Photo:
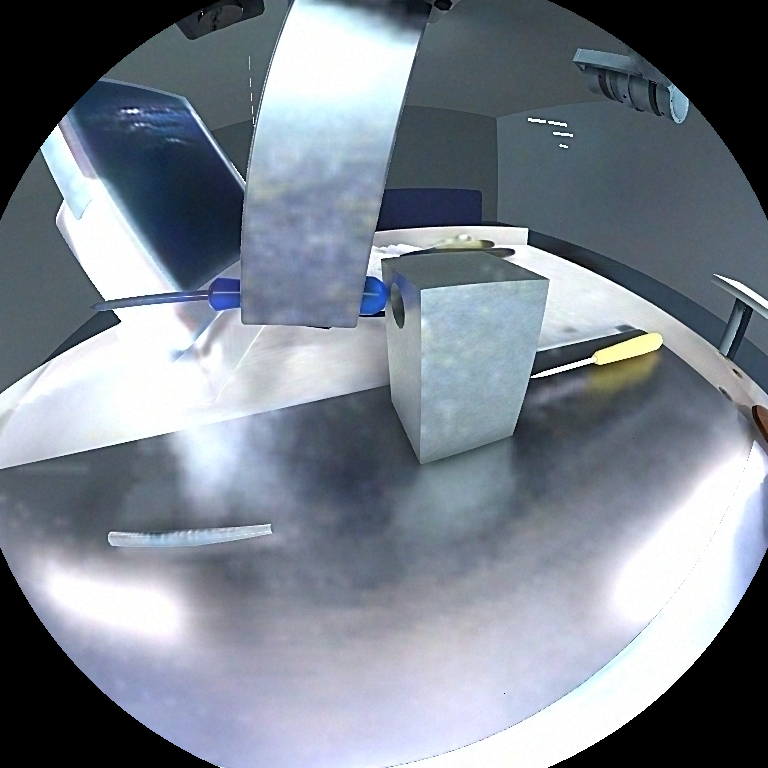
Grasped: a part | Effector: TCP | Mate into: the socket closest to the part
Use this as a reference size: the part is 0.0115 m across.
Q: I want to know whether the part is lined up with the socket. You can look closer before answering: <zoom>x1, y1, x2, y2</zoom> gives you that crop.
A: <zoom>340, 240, 440, 340</zoom>
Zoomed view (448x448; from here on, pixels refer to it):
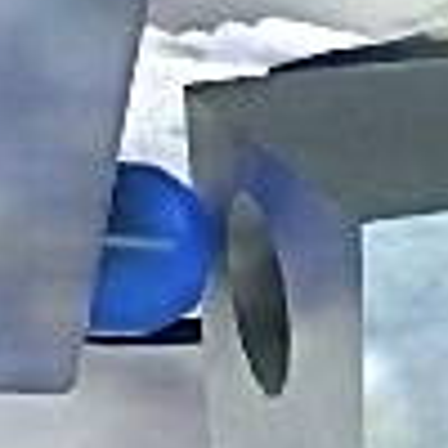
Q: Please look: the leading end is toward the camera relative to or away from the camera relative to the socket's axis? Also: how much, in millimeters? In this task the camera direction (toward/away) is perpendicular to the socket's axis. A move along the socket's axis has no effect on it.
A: away, 9.3 mm
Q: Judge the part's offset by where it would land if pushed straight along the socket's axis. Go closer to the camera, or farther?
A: Closer.
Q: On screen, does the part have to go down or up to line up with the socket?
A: Down
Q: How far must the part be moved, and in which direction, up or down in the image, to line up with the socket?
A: 3.3 mm down
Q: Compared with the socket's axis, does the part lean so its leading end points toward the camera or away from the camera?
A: away
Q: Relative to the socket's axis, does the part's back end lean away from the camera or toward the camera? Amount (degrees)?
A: toward, 5°
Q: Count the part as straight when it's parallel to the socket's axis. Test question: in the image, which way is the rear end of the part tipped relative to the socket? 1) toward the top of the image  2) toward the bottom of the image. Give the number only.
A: 1
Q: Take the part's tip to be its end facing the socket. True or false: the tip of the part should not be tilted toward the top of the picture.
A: False
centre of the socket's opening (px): [256, 295]
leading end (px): [192, 253]
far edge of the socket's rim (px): [231, 297]
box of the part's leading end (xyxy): [172, 181, 215, 325]
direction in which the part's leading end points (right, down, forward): [0.96, -0.02, 0.29]
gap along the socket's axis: 1.3 mm
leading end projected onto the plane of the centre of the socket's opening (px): [212, 250]
